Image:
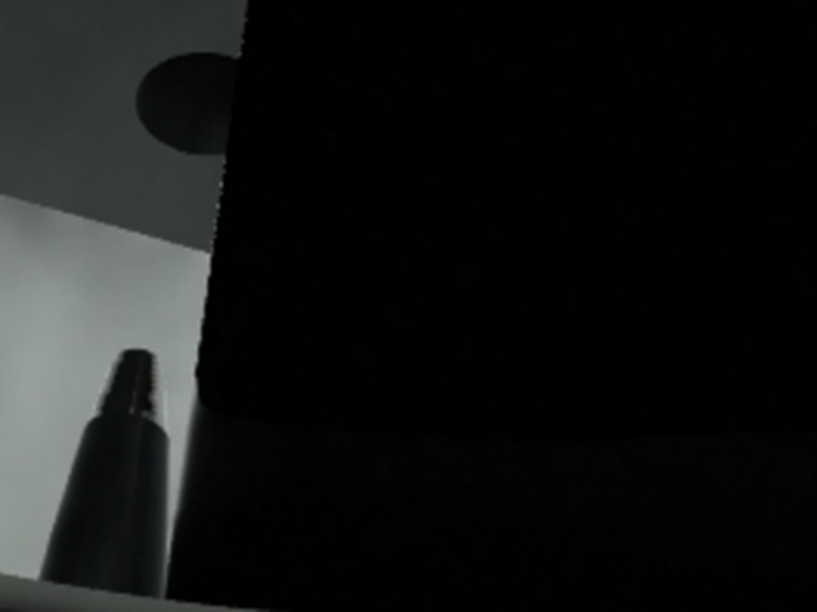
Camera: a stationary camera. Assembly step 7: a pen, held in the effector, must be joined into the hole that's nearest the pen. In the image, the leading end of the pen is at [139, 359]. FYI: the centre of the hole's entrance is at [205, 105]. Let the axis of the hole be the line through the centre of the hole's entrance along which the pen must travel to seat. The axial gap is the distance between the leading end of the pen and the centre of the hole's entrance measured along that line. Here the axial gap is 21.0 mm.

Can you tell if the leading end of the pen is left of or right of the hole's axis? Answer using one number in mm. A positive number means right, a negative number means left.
-2.1

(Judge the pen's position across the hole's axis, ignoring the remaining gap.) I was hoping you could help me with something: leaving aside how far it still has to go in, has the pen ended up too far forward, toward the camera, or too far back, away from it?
back

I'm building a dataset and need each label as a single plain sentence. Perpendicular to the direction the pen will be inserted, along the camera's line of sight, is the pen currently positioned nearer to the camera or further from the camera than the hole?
It is positioned further from the camera.

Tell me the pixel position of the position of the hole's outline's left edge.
[135, 97]

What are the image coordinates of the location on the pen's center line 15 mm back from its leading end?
[108, 541]

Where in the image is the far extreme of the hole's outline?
[197, 155]

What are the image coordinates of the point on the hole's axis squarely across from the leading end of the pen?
[175, 325]

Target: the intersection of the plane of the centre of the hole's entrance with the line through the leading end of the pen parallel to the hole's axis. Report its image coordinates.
[171, 143]

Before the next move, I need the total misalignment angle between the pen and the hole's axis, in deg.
2°
